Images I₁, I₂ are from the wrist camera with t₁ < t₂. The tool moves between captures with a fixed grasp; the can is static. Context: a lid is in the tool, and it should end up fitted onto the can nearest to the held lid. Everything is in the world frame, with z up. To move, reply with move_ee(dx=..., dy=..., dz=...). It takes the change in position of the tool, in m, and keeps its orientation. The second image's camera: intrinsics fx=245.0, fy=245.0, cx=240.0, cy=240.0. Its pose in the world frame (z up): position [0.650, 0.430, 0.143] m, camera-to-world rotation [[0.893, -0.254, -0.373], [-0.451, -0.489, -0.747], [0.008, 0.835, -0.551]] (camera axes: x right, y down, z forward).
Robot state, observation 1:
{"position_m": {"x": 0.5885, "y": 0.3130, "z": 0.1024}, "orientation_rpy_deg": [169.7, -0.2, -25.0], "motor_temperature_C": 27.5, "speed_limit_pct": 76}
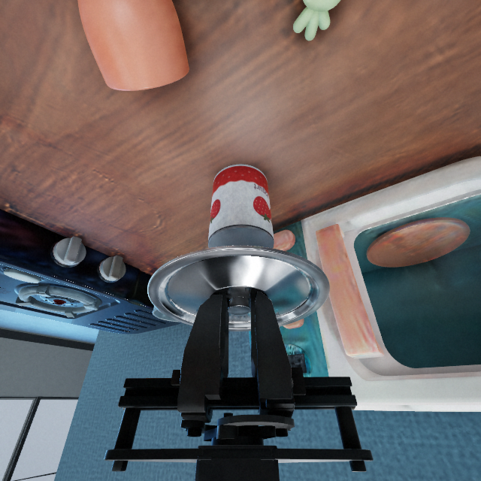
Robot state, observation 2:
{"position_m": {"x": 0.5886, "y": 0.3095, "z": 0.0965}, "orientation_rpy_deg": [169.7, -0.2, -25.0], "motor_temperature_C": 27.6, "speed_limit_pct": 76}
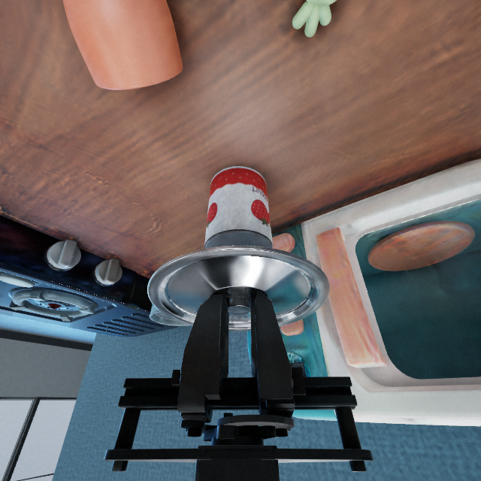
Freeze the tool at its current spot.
move_ee(dx=0.0000, dy=0.0000, dz=0.0000)
